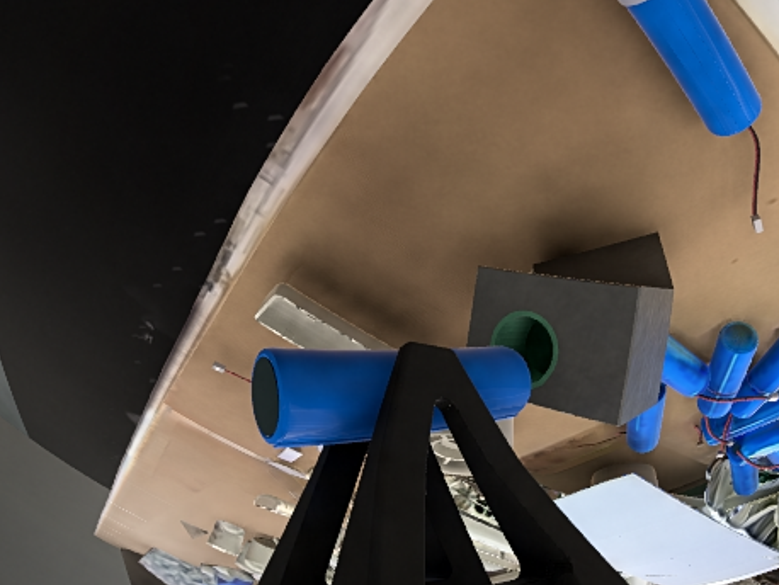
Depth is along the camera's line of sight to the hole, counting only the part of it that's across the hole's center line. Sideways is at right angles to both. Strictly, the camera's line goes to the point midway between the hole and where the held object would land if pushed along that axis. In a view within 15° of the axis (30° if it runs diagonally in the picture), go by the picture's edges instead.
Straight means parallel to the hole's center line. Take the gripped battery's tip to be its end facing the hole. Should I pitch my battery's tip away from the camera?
Yes.
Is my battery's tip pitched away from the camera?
No.
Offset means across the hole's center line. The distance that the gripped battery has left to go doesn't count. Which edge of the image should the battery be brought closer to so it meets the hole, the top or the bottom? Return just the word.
top
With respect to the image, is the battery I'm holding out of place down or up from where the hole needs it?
down
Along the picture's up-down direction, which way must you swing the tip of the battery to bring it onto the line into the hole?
Upward
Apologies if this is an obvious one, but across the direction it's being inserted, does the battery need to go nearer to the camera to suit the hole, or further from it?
further
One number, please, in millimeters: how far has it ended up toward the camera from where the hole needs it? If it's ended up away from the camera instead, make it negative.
+4.9 mm
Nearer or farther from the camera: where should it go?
farther
